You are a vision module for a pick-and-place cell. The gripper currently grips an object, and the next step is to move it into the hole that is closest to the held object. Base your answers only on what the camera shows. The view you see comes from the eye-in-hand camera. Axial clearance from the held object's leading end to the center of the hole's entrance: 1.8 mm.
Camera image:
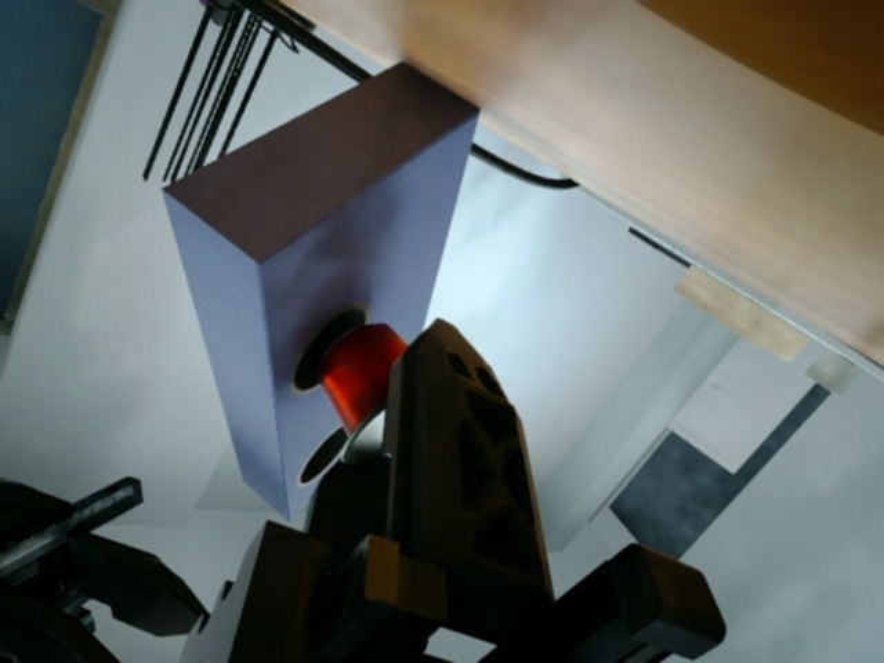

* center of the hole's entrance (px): (331, 349)
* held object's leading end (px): (345, 342)
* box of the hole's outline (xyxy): [294, 307, 365, 390]
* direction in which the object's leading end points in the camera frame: [-0.61, -0.72, 0.34]
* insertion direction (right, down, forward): [-0.78, -0.58, 0.23]
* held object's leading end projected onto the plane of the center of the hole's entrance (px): (341, 338)
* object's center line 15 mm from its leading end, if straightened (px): (388, 375)
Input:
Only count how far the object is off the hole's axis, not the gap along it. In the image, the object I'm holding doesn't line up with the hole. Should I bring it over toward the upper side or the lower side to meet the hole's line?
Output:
lower
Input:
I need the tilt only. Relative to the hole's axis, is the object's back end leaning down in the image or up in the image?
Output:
down
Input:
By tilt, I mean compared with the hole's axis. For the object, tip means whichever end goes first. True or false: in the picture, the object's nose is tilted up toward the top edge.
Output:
True
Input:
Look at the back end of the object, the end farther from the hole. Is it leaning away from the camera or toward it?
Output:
Toward it
